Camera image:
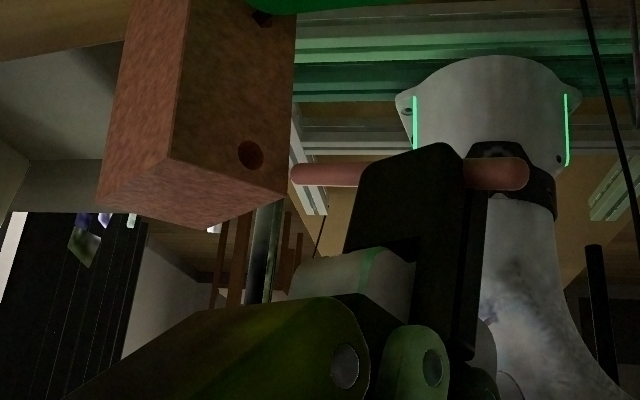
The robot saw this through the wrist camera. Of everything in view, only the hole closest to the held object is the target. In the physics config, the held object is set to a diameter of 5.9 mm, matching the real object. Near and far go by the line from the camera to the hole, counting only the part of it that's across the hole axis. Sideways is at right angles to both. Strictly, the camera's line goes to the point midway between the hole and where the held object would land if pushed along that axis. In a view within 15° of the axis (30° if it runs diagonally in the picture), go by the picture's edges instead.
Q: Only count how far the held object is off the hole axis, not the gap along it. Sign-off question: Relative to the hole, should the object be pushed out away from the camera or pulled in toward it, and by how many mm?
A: In toward the camera, 5.4 mm
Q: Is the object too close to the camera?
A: No.
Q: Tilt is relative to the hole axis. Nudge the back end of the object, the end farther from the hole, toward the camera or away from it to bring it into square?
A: Away from it
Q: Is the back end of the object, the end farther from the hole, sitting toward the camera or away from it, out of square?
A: Toward the camera
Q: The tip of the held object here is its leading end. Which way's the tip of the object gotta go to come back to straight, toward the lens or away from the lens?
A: Toward
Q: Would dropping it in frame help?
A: No
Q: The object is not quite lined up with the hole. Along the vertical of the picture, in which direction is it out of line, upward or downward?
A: Downward
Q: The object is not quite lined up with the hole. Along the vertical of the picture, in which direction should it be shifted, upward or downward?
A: Upward
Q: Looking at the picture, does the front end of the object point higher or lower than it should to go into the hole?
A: higher
